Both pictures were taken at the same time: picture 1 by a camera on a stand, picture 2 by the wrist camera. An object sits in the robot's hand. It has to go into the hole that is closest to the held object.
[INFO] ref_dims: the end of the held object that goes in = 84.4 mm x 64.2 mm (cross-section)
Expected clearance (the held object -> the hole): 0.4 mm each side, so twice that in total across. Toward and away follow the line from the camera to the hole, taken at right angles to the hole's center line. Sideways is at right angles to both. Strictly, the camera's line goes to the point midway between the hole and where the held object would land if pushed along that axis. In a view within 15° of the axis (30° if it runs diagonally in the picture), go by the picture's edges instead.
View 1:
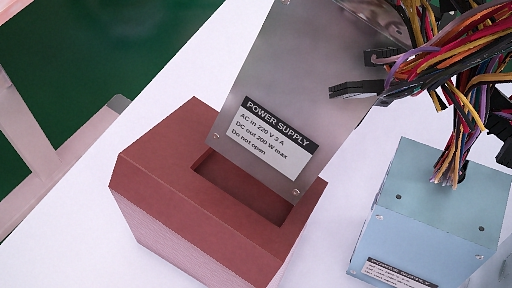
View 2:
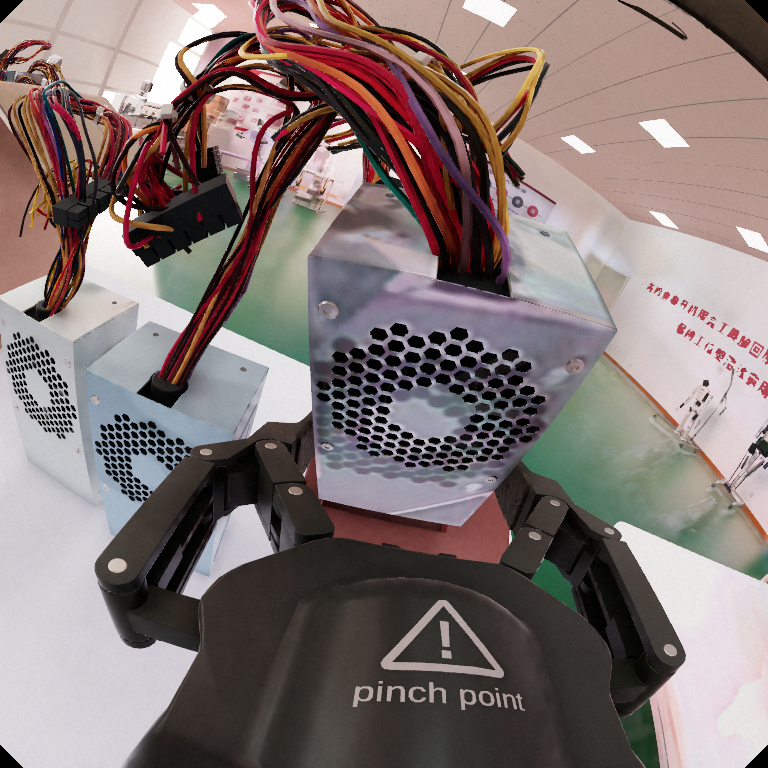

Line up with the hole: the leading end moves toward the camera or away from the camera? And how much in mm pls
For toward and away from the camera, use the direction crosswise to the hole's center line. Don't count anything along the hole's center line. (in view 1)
Toward, 4.3 mm

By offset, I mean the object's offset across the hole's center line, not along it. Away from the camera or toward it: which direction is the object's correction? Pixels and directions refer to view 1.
Toward the camera.

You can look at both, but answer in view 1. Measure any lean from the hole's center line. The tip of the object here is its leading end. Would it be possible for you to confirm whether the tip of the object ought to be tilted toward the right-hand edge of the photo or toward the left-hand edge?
It ought to be tilted toward the right-hand edge.

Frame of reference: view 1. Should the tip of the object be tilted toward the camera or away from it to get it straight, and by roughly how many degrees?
Toward the camera, 4.9°

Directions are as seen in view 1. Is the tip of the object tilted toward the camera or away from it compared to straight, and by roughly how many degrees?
Away from the camera, 4.9°

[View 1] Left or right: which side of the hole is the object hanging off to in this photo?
right

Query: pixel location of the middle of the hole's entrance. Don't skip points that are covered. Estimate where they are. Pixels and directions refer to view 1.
(251, 176)

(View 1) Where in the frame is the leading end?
(266, 151)

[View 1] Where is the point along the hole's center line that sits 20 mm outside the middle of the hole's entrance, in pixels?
(260, 159)

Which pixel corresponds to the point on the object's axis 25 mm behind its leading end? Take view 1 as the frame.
(279, 131)

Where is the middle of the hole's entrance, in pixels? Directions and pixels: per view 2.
(393, 475)

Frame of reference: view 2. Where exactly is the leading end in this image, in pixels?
(398, 466)

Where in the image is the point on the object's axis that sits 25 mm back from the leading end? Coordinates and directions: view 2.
(405, 445)

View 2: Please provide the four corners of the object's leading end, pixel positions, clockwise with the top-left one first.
(344, 411), (466, 437), (460, 526), (318, 498)

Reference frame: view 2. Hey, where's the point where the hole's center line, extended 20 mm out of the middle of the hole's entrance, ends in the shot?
(398, 464)

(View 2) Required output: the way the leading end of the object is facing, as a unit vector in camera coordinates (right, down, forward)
[-0.12, 0.64, 0.76]

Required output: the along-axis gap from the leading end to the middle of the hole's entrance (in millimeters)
26.7 mm

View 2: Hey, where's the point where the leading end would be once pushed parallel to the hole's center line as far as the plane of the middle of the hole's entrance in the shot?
(391, 481)

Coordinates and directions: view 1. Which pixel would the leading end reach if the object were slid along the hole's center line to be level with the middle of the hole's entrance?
(253, 174)

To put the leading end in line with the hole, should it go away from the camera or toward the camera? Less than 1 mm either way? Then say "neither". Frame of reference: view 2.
Away

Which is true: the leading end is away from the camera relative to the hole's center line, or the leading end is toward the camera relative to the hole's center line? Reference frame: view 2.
Toward
